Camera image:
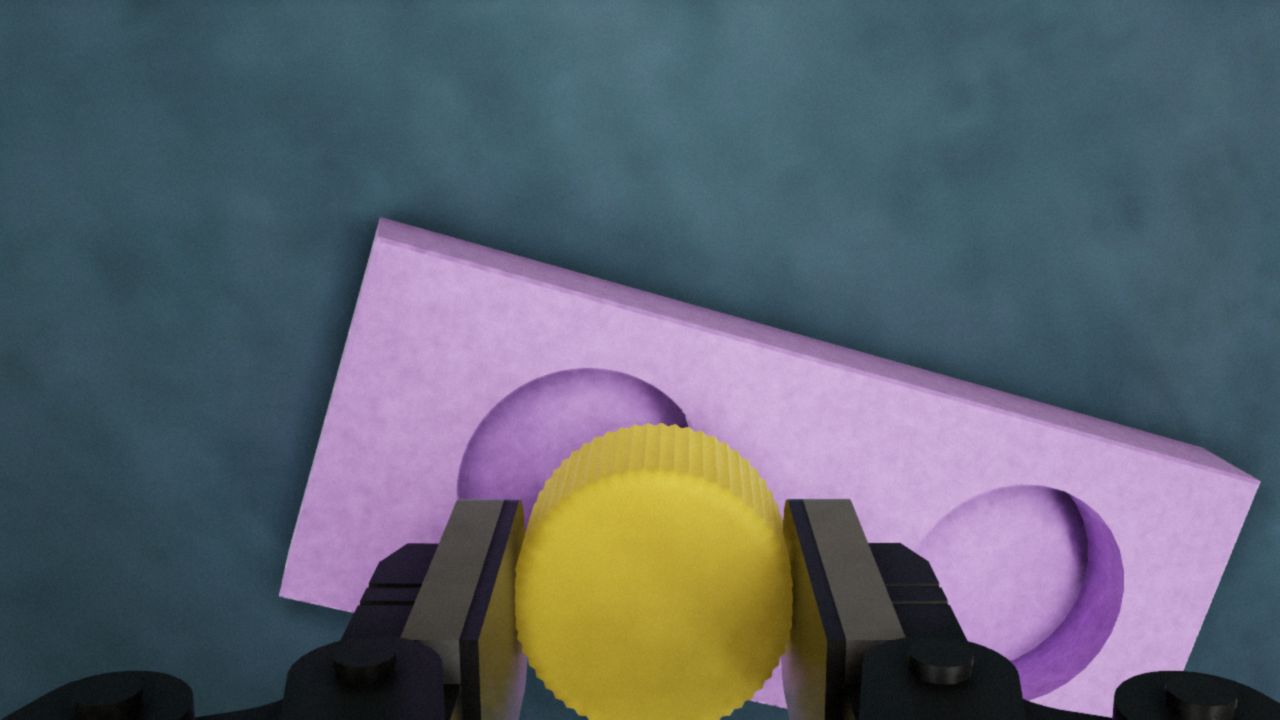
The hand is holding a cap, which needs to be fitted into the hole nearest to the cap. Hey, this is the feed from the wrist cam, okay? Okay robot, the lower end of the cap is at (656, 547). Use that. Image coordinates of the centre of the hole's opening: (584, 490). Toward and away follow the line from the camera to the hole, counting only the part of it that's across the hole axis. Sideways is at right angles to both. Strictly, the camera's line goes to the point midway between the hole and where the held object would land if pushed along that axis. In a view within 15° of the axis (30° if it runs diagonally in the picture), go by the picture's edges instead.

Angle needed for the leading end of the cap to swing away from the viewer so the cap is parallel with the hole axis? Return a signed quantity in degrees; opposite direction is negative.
-5
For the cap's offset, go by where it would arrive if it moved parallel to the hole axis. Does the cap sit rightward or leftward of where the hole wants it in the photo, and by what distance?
Rightward, 5.5 mm
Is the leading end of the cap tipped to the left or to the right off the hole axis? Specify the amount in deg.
Right, 9 degrees
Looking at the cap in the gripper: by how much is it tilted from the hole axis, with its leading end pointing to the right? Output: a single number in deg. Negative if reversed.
+9
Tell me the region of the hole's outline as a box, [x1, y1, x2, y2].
[456, 368, 708, 608]
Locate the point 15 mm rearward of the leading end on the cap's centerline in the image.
(653, 595)
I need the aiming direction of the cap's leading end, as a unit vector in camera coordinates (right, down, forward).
[0.03, -0.21, 0.98]
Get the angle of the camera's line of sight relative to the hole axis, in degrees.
20 degrees
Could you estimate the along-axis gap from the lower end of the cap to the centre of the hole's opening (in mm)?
21.4 mm
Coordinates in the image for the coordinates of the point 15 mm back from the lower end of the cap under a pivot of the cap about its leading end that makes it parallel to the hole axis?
(679, 599)
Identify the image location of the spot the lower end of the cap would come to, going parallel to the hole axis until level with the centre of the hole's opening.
(629, 486)
